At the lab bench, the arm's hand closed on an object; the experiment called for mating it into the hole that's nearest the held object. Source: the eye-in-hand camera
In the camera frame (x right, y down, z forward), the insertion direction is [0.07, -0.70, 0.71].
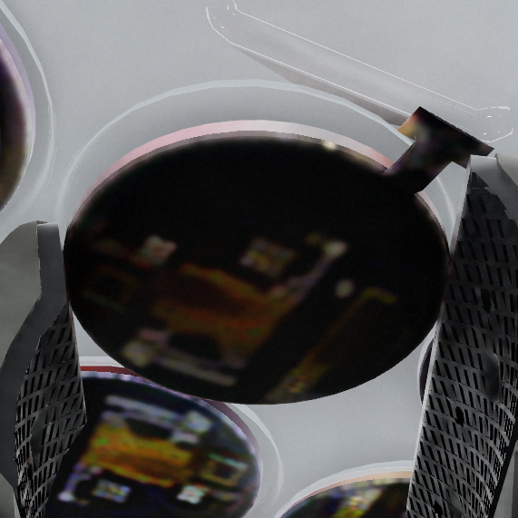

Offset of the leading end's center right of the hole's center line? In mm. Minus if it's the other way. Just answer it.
+0.3
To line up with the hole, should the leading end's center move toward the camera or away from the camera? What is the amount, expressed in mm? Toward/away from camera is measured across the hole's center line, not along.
toward, 0.7 mm
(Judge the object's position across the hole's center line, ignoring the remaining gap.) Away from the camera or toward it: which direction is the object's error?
Away from the camera.
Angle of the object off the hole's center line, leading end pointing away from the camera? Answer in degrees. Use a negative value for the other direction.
-1
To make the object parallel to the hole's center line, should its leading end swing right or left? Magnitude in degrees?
right, 3°
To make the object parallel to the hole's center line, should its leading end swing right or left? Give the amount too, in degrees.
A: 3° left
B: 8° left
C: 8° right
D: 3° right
D
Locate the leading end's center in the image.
(256, 269)
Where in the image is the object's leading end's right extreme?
(445, 281)
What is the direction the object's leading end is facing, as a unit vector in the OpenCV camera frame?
[0.02, -0.72, 0.70]
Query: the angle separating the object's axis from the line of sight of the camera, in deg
45°
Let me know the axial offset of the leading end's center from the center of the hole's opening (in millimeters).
2.5 mm
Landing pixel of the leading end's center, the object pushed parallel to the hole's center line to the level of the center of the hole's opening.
(257, 255)
